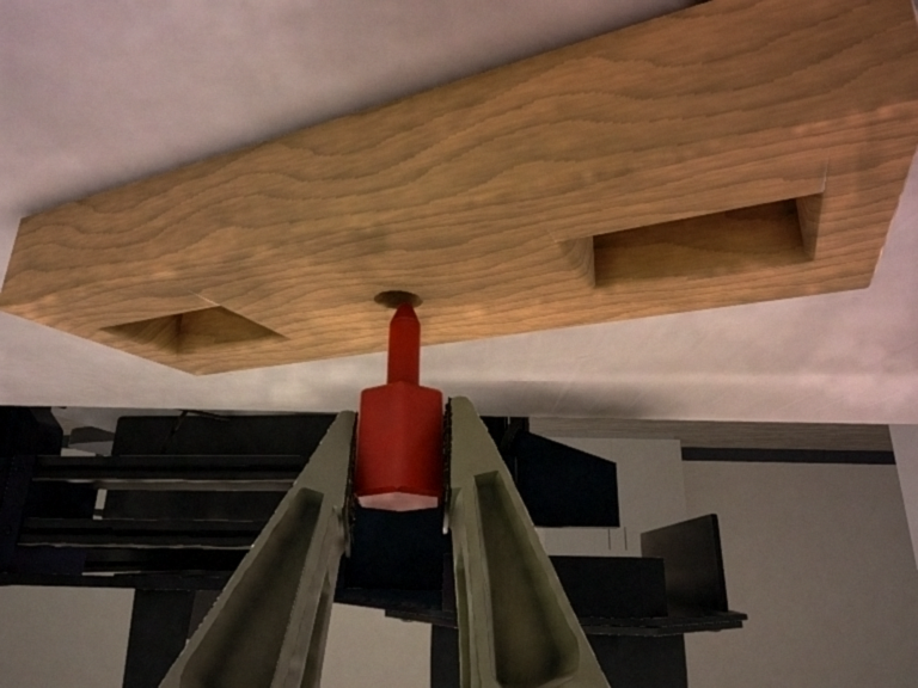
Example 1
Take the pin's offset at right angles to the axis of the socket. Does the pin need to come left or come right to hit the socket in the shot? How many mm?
Left, 2 mm
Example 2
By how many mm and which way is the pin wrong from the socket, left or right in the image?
2 mm right
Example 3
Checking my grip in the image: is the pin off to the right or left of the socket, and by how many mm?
Right, 2 mm
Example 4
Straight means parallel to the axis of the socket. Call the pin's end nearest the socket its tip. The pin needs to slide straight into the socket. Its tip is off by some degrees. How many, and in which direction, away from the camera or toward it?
7 degrees, away from the camera.
